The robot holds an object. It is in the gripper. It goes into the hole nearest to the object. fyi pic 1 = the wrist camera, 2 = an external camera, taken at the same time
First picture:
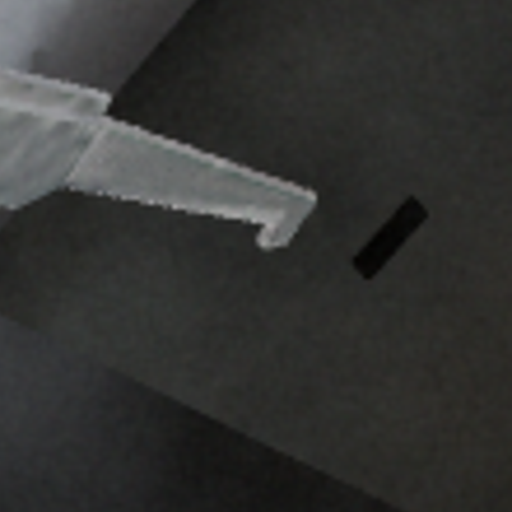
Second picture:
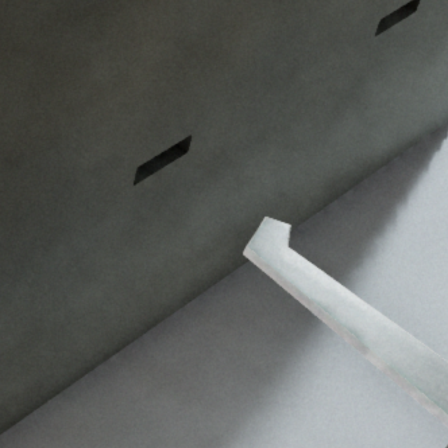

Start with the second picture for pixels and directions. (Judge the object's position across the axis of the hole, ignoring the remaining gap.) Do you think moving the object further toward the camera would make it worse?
No

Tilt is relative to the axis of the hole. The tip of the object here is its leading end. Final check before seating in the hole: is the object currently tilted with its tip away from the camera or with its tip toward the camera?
It is tilted with its tip 3° toward the camera.
